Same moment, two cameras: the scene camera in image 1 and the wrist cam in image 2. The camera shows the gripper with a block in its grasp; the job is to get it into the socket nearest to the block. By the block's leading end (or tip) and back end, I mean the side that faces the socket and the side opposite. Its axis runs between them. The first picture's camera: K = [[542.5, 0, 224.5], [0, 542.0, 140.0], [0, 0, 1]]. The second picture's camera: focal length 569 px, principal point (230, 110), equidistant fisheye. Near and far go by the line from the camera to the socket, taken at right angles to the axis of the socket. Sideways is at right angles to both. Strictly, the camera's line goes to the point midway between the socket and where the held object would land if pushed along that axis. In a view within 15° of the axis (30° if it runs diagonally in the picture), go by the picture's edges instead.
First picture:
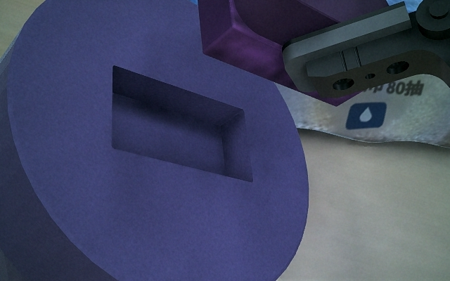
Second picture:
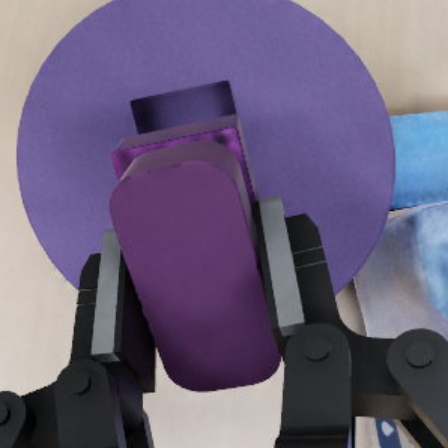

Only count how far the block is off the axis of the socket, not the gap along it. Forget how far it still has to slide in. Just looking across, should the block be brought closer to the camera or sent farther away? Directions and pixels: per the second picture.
farther away
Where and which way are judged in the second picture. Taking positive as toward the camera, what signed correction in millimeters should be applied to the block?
-3 mm
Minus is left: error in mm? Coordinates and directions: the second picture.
6 mm
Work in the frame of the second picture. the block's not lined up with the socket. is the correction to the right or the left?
to the left
